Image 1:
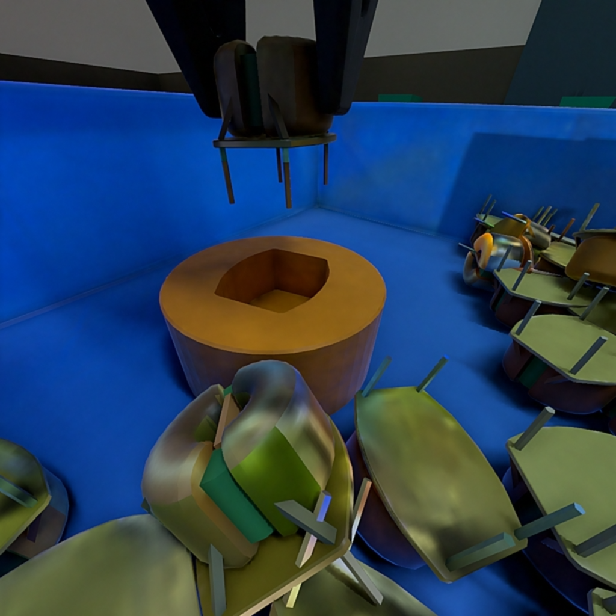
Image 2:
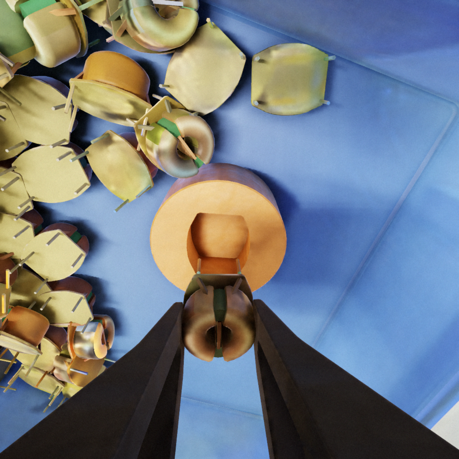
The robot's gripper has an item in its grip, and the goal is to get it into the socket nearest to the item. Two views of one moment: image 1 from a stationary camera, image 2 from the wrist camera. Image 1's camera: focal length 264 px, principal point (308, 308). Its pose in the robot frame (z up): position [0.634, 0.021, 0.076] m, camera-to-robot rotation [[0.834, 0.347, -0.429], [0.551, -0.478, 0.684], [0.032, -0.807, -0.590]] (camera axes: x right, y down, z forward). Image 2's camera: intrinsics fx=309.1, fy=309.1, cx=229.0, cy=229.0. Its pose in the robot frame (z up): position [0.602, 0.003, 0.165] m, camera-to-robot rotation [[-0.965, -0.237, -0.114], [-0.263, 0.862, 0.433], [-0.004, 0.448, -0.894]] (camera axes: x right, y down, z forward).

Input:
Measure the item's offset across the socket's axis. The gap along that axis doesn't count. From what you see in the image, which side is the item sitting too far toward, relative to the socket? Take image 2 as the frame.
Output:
The right
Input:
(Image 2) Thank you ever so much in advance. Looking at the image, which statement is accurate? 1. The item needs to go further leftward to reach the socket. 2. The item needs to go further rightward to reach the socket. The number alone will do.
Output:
1
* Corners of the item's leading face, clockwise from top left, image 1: (228, 204), (279, 182), (328, 184), (290, 209)
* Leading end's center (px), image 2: (217, 287)
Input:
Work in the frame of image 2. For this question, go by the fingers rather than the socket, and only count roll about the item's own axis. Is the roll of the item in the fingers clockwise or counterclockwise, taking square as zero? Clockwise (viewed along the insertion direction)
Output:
Clockwise
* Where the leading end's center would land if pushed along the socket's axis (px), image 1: (285, 263)
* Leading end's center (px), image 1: (284, 193)
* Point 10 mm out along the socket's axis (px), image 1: (275, 243)
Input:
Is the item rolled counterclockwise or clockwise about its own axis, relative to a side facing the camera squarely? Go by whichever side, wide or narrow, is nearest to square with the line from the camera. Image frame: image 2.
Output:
Clockwise
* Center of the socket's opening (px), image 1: (277, 274)
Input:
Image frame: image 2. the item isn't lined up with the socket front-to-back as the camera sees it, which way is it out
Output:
back, away from the camera
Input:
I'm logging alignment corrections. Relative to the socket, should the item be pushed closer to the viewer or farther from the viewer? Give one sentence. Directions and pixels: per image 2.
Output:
It should be pushed closer to the viewer.
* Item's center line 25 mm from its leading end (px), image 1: (275, 75)
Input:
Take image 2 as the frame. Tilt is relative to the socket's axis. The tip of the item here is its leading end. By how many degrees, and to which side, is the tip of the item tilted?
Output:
3° to the left
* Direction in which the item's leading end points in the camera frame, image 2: [-0.05, -0.44, 0.90]
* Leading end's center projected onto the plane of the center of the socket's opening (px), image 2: (219, 259)
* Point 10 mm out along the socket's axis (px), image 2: (217, 257)
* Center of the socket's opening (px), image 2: (218, 246)
